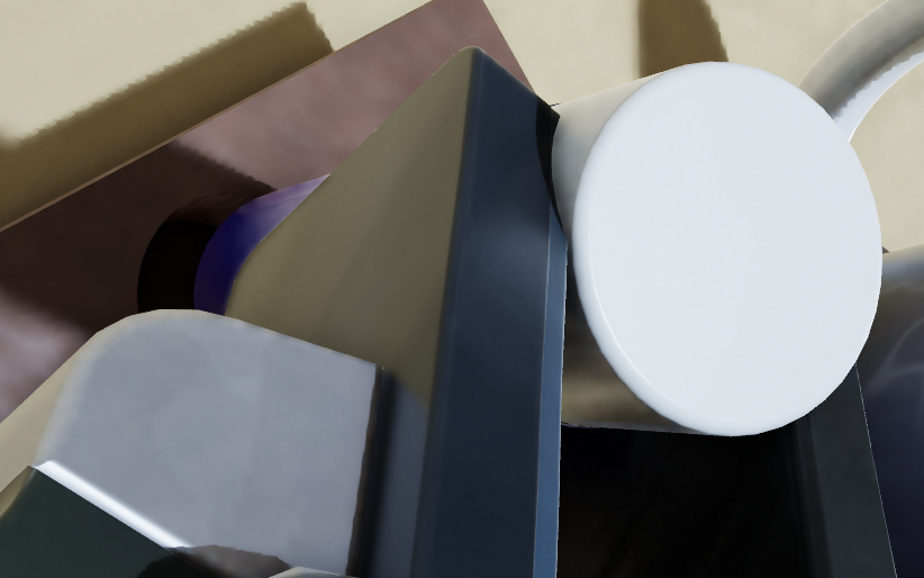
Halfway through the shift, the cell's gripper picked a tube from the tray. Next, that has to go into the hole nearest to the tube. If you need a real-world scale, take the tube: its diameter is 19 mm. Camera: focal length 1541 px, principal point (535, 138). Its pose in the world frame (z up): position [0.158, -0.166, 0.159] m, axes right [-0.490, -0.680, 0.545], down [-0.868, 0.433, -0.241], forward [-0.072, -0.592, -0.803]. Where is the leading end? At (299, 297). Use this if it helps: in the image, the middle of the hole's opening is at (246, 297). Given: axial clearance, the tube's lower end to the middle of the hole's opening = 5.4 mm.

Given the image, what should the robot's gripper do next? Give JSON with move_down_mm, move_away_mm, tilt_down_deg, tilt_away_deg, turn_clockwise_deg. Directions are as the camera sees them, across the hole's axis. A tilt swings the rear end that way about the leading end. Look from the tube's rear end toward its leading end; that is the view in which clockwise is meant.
{"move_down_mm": -1.7, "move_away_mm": -2.2, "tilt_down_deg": -4, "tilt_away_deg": 8, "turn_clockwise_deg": 0}

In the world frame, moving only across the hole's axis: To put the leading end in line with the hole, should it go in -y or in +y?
+y

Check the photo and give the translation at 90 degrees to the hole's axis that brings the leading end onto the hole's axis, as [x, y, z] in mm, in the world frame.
[2.0, 1.8, 0.0]

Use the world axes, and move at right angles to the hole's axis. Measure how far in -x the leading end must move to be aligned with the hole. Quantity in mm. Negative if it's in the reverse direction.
-2.0
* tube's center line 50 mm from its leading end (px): (575, 264)
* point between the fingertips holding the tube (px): (546, 296)
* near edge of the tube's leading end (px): (198, 335)
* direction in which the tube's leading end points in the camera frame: [-0.46, 0.13, 0.88]
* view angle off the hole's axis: 25 degrees
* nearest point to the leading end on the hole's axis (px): (270, 287)
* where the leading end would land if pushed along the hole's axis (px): (273, 306)
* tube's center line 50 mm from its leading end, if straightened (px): (640, 168)
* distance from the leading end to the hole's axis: 2.8 mm
